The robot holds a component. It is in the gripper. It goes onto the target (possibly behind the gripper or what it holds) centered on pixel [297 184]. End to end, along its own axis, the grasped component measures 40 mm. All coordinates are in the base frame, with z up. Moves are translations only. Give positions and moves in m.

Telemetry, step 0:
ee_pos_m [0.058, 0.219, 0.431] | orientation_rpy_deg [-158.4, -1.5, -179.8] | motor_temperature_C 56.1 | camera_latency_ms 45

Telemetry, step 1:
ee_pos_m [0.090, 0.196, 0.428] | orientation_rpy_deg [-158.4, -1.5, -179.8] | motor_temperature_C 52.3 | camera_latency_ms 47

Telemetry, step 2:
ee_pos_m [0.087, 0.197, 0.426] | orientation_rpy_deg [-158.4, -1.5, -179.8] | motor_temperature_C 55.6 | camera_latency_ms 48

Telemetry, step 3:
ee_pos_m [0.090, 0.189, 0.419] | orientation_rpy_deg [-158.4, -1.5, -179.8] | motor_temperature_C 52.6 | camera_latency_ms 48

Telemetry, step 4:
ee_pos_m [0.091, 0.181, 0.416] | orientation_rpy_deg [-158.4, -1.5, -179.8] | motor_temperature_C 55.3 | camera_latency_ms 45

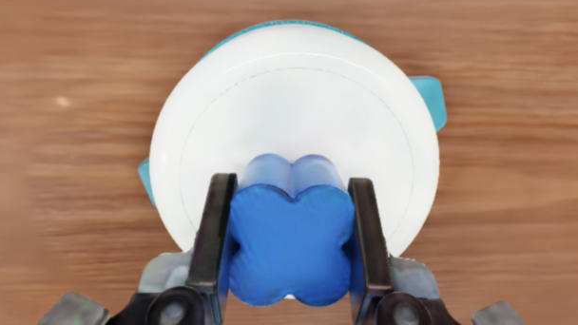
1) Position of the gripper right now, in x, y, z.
[0.091, 0.181, 0.416]
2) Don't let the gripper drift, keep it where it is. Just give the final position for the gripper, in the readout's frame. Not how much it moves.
[0.091, 0.181, 0.416]
